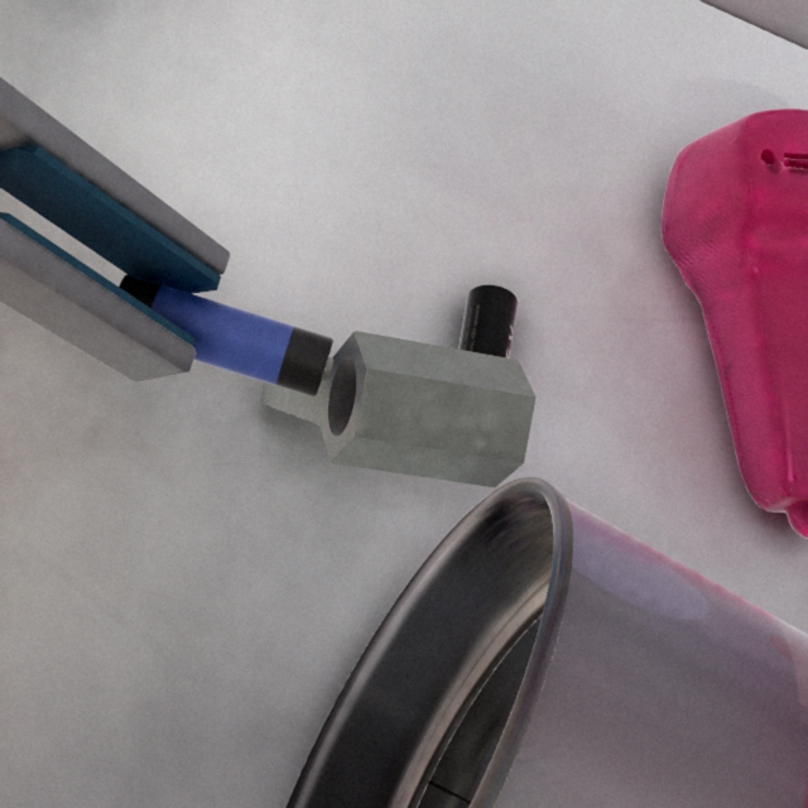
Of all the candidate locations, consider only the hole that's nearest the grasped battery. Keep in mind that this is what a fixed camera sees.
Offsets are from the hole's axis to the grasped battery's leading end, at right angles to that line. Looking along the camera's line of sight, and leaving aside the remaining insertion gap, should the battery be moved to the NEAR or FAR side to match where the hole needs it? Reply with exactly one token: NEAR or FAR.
NEAR
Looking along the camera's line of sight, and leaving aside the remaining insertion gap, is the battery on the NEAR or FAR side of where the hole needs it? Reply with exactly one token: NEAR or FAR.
FAR
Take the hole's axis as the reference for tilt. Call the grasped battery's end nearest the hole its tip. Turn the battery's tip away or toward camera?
away
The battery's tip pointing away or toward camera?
toward
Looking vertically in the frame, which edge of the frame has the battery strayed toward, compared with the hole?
The top edge
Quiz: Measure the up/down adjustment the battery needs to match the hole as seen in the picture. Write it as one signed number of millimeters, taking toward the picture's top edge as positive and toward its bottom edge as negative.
-5.6 mm
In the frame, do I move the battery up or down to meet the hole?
down
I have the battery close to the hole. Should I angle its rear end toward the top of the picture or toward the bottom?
Bottom
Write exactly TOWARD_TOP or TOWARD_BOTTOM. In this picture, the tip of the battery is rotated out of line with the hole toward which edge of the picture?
TOWARD_BOTTOM
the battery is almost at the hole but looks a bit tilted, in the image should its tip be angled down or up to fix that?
its tip should be angled up.
